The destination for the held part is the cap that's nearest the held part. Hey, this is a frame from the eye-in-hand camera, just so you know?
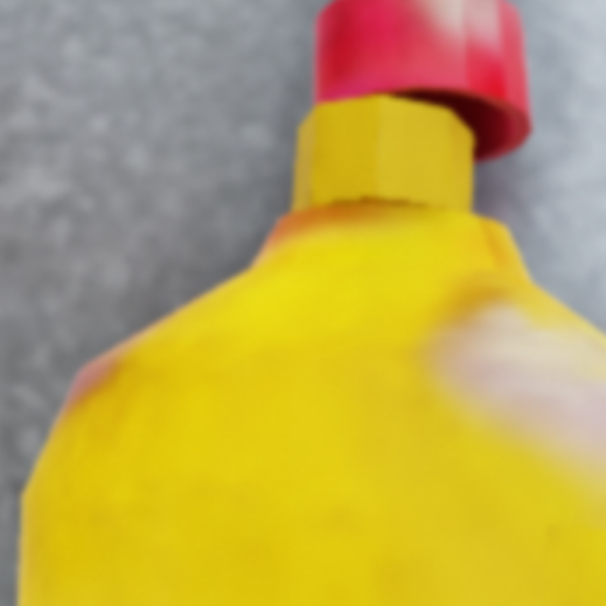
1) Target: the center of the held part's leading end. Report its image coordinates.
(385, 130)

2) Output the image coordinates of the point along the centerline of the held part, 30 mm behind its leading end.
(365, 467)

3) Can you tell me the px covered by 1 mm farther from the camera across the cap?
4.4

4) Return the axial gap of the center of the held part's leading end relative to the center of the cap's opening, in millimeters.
1.4 mm

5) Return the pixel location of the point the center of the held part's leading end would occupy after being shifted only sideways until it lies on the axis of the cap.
(423, 144)

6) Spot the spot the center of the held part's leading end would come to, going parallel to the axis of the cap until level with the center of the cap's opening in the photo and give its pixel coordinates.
(385, 116)

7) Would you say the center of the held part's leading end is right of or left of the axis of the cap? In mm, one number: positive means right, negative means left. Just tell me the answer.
-3.4

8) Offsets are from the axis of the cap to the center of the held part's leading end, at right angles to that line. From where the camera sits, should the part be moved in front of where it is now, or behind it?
behind
